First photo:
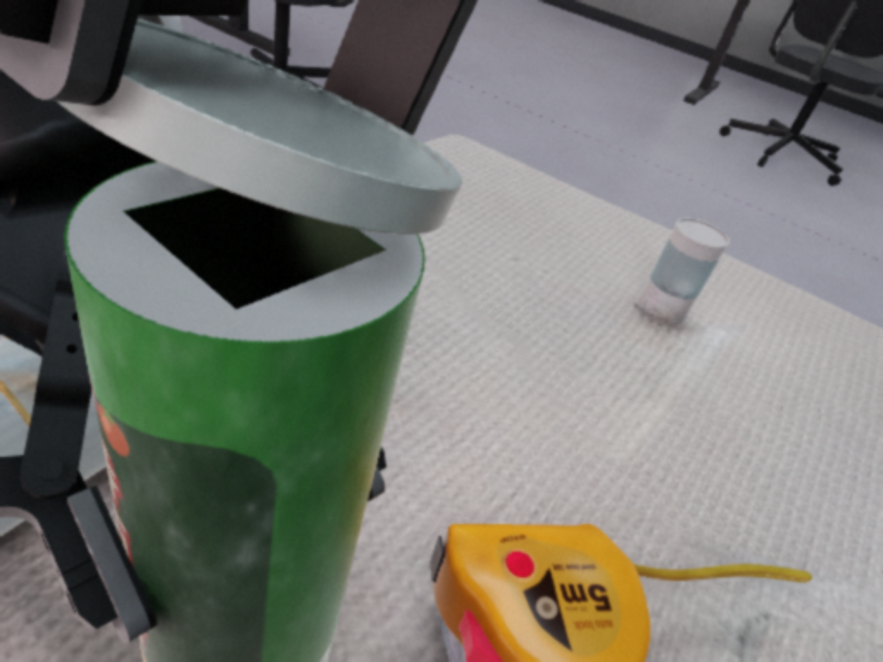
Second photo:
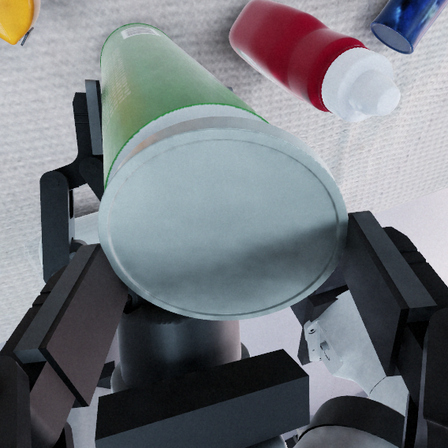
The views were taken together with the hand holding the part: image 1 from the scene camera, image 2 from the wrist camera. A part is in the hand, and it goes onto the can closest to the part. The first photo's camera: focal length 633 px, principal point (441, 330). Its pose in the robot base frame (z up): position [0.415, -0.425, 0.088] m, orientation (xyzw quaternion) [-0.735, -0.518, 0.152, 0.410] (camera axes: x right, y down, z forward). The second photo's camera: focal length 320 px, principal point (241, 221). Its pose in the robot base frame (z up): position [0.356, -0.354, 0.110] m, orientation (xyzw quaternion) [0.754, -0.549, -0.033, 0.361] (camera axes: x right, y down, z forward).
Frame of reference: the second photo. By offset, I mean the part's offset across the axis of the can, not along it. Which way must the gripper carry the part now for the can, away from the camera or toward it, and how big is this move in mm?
Away from the camera, 1.0 mm.

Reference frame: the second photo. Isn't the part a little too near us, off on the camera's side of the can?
Yes

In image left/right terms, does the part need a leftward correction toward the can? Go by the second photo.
Yes

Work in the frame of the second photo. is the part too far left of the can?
no

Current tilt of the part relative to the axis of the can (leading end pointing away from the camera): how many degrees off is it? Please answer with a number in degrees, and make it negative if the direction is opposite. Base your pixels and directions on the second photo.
7

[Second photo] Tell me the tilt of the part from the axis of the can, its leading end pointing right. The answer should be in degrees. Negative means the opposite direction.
17
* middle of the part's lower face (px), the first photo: (264, 140)
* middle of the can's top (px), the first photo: (259, 229)
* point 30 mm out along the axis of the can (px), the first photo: (263, 73)
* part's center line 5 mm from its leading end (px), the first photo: (272, 113)
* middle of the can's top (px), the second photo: (207, 199)
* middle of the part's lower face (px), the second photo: (225, 229)
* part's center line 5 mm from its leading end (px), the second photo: (225, 240)
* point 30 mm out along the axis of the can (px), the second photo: (235, 256)
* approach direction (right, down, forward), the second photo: [-0.35, -0.58, 0.74]
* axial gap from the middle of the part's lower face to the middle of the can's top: 18.9 mm
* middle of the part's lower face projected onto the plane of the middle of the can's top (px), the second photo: (208, 196)
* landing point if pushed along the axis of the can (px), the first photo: (261, 233)
